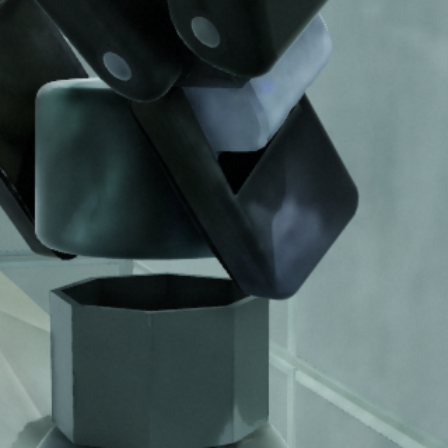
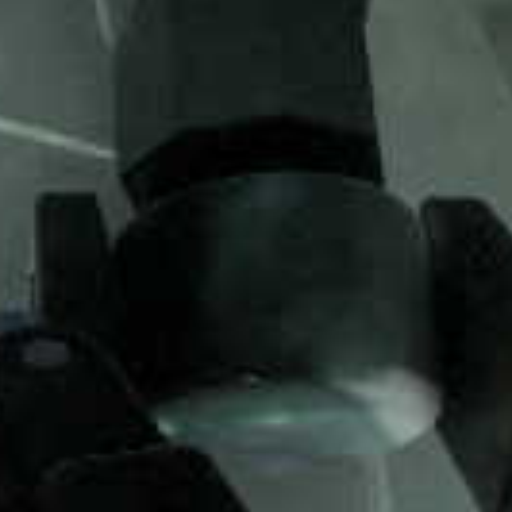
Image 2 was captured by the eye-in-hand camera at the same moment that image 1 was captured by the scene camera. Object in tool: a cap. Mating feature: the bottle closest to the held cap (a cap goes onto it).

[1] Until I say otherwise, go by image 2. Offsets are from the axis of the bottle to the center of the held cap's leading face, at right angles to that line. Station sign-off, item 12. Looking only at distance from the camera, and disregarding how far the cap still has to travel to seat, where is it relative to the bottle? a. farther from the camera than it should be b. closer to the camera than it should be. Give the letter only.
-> a
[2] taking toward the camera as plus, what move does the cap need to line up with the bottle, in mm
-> +1.5 mm
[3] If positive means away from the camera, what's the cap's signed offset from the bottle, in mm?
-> +1.5 mm
